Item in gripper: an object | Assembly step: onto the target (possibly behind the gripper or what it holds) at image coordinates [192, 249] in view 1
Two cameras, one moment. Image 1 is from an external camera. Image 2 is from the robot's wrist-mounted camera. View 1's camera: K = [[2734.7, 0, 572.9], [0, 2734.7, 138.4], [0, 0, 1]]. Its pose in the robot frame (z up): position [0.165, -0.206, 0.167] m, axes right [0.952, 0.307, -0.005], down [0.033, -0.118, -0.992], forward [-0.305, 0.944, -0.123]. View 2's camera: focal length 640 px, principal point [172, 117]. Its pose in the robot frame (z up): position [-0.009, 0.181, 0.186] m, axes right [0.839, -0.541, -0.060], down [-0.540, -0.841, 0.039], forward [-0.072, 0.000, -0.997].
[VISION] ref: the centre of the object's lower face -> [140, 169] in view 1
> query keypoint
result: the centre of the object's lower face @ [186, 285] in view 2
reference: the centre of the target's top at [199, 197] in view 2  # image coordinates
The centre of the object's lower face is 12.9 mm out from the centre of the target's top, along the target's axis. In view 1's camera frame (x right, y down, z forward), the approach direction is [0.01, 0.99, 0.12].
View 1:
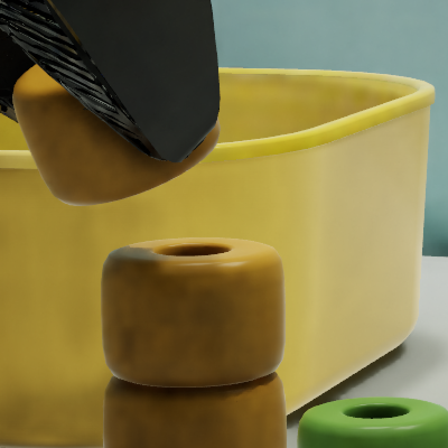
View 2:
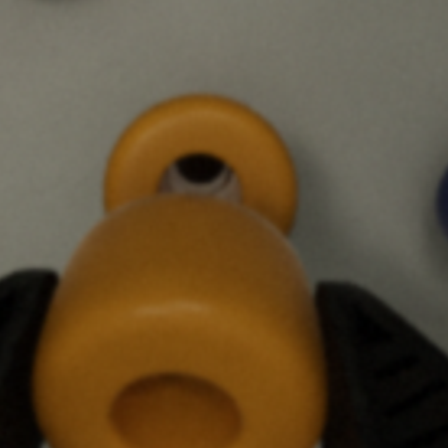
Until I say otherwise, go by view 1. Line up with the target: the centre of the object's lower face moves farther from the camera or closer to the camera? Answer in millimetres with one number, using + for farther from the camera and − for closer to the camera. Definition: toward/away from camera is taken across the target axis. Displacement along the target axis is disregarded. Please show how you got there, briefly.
Leading end at [140, 169], target at [192, 249]
Gap along the axis ≈ 12.9 mm
Pushed straight on, it lands at [142, 253]
Its miss has a component of 3.3 px closer to the camera
Scale that way ≈ 1.06 px/mm
Offset = 3.3 / 1.06 = 3.1 mm
=> 3.1
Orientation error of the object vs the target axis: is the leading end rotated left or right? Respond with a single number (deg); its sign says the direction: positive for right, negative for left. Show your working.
Leading end at [140, 169]
10 mm back along its center line: [116, 110]
If it were straight, that would be at [138, 103]
The difference has a component of 22.4 px left
At about 6.74 px/mm, that's 22.4 / 6.74 = 3.3 mm
Its back end leans asin(3.3 / 10) = 19° that way, so its leading end points right
=> 19
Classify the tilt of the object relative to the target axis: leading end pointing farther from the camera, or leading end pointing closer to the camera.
farther
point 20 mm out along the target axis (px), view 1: [189, 119]
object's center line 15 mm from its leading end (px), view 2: [178, 388]
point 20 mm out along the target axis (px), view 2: [196, 228]
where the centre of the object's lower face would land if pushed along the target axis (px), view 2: [190, 256]
